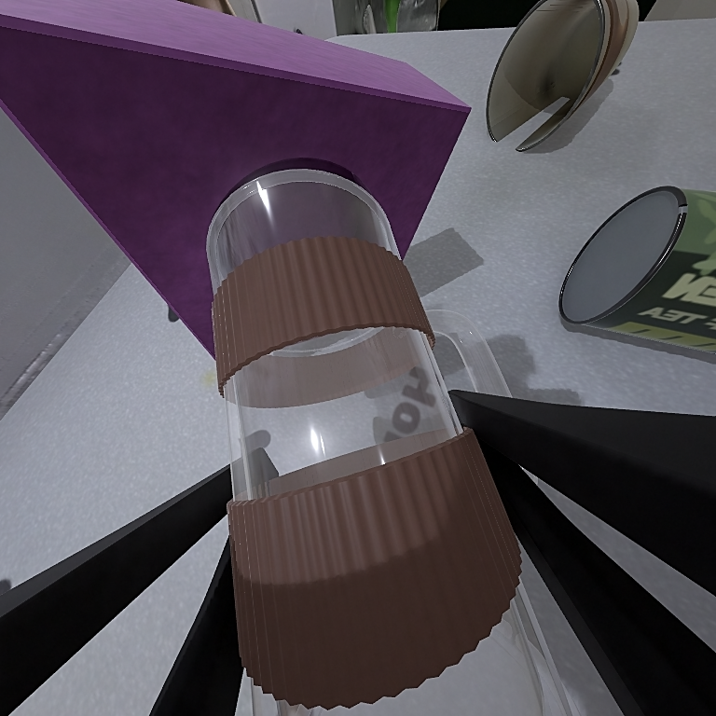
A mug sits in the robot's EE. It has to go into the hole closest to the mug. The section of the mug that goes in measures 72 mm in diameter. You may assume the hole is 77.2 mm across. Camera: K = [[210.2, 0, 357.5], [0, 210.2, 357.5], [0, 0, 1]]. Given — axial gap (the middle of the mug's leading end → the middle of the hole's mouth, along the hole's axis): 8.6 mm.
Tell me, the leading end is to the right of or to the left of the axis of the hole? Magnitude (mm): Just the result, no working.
0.0 mm

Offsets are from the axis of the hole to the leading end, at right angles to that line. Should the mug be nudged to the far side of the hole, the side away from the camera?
Yes

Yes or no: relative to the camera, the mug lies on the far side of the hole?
No

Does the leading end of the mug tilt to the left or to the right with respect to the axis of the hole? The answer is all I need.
Right

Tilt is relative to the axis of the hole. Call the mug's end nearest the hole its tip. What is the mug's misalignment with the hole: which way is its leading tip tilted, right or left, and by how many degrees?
Right, 11 degrees
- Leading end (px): [310, 269]
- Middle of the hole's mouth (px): [308, 264]
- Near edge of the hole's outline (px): [257, 168]
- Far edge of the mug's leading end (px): [333, 313]
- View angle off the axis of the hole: 43 deg
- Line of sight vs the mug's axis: 45 deg
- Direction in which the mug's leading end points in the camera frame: [-0.26, -0.90, 0.34]
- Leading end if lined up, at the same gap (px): [314, 277]
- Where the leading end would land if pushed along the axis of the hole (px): [303, 256]
